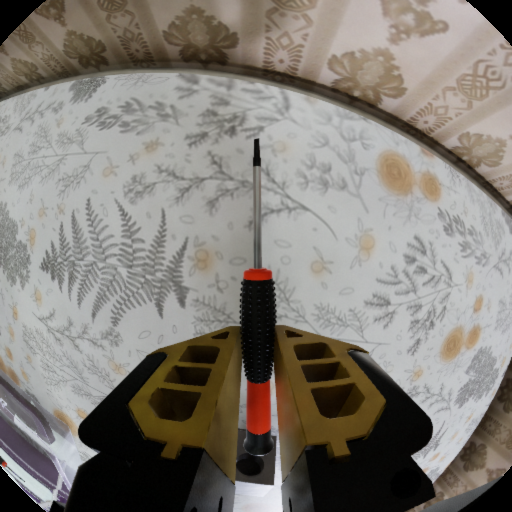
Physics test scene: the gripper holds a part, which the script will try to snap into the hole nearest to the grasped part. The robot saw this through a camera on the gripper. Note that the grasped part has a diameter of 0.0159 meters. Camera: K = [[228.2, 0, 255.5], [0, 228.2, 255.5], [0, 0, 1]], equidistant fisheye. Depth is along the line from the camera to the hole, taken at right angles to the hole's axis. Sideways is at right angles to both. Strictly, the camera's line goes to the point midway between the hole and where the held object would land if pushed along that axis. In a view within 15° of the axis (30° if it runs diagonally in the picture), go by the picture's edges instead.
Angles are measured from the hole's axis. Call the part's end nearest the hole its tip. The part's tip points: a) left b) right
b
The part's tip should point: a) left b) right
a
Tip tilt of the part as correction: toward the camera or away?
As correction, the tip should be tilted 8° away from the camera.
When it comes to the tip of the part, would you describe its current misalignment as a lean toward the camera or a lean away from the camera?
Toward
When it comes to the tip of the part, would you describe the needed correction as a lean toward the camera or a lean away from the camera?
Away
